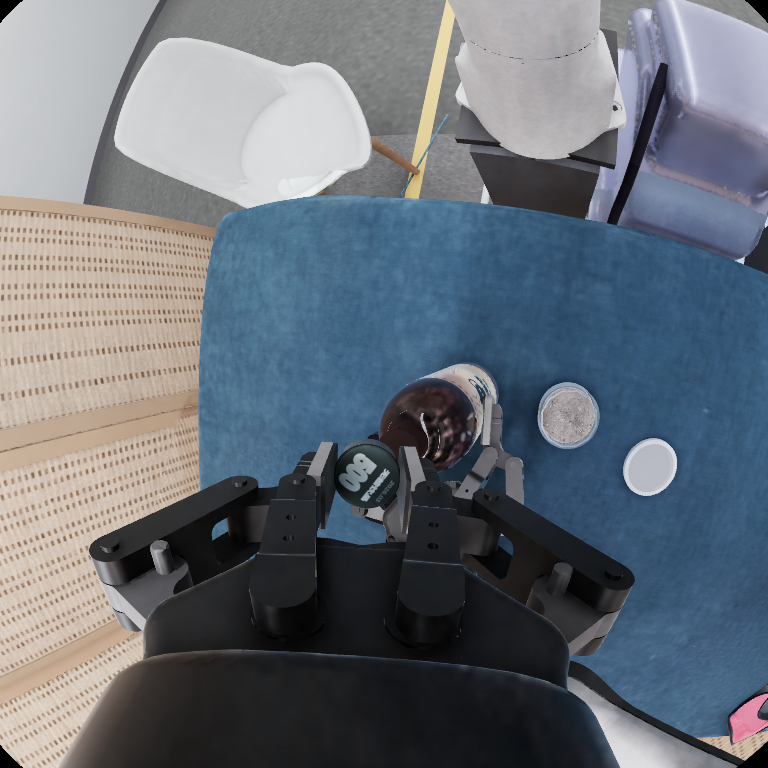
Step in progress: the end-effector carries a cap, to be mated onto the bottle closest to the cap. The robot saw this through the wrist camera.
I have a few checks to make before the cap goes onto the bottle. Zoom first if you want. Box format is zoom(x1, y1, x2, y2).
zoom(290, 390, 440, 540)
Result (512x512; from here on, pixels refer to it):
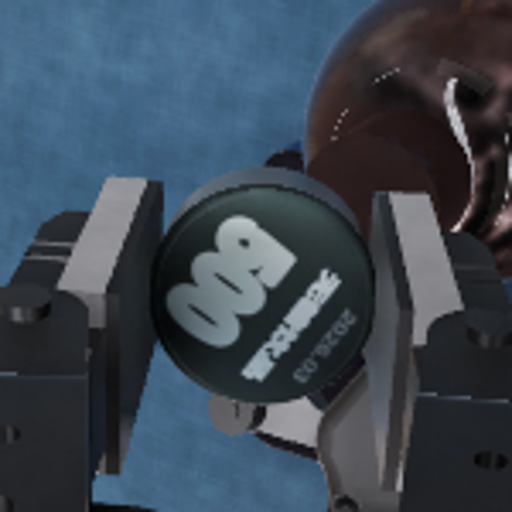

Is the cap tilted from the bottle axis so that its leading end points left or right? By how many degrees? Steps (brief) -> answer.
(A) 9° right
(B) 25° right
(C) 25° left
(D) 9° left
Leading end at (264, 269)
10 mm back along its center line: (263, 288)
If it were straight, that would be at (228, 296)
The difference has a component of 31.2 px right
At about 7.18 px/mm, that's 31.2 / 7.18 = 4.3 mm
Its rear end leans asin(4.3 / 10) = 25° that way, so its leading end points left
=> C

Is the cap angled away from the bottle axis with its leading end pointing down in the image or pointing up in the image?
Down

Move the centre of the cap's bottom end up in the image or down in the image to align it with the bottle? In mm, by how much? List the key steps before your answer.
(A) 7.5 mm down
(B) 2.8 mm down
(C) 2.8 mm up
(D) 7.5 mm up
Leading end at (264, 269), bottle at (368, 206)
Gap along the axis ≈ 37.4 mm
Pushed straight on, it lands at (372, 190)
Its miss has a component of 16.5 px up in the image
Scale that way ≈ 5.92 px/mm
Offset = 16.5 / 5.92 = 2.8 mm
=> B

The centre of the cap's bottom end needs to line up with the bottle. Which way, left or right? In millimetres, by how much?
0.5 mm left
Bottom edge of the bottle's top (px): (368, 276)
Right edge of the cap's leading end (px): (370, 276)
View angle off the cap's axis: 13°
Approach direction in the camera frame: [0.42, -0.13, 0.90]
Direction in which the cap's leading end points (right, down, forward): [-0.03, 0.00, 1.00]
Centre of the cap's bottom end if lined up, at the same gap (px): (261, 288)
